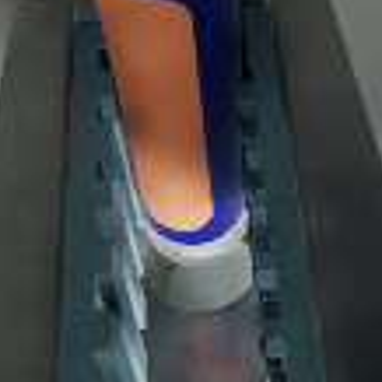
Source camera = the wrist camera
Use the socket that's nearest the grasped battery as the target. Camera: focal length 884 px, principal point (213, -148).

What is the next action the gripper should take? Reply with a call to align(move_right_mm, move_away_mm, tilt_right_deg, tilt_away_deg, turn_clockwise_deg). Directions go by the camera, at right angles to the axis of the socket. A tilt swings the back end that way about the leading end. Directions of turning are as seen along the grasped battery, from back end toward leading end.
align(-0.2, -1.6, -5, -1, 0)
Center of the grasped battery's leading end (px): (197, 220)
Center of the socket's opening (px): (201, 238)
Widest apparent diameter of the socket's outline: 141 px
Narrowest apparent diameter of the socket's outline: 132 px
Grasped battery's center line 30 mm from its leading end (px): (173, 41)
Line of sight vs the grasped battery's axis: 25.5°
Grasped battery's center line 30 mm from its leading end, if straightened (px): (142, 60)
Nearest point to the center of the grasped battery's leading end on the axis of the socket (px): (200, 236)
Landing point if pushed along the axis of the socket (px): (198, 222)
